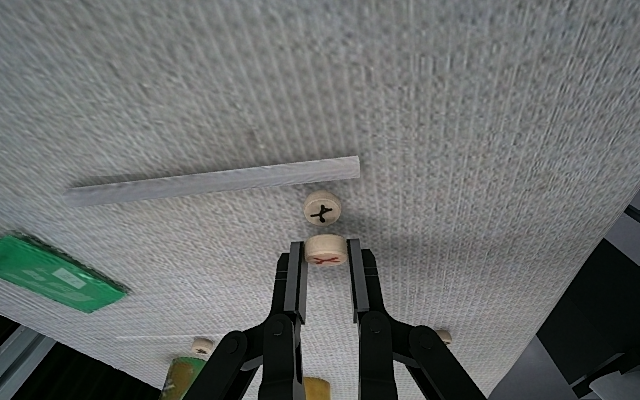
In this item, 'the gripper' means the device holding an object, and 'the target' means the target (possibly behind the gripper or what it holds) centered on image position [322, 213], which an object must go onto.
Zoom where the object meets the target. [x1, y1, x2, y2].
[270, 180, 370, 280]
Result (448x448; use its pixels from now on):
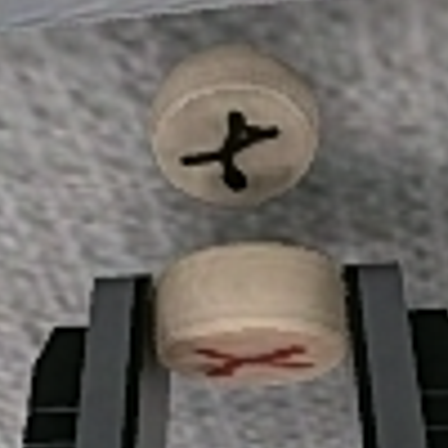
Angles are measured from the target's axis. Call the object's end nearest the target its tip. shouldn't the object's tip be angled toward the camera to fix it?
no
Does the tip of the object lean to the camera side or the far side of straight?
It leans to the camera side, by 20°.
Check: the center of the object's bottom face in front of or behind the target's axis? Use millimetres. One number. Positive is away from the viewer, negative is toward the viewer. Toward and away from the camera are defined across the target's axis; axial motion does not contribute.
0.1
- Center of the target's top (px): [233, 151]
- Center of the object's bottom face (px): [250, 275]
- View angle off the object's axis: 68 deg
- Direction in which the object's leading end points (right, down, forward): [-0.02, -0.85, 0.53]
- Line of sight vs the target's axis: 41 deg
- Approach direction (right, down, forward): [0.01, -0.62, 0.79]
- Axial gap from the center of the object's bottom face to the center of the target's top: 23.9 mm
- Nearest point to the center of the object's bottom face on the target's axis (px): [233, 275]
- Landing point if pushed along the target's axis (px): [248, 152]
